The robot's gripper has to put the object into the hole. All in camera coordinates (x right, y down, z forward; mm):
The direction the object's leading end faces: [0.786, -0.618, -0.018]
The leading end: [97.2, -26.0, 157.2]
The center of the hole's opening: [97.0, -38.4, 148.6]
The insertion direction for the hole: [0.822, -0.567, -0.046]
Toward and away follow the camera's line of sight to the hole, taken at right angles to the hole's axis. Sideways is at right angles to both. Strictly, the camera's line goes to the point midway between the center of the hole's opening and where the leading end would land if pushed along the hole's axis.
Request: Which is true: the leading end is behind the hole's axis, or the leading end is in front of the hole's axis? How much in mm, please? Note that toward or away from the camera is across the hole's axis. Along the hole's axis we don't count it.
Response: 10.0 mm behind

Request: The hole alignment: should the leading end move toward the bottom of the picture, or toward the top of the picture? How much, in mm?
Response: 8.6 mm up

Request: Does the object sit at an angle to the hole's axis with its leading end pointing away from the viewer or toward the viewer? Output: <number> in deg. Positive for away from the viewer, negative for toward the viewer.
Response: 1

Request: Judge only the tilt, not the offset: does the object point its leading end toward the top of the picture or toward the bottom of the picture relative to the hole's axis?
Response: up
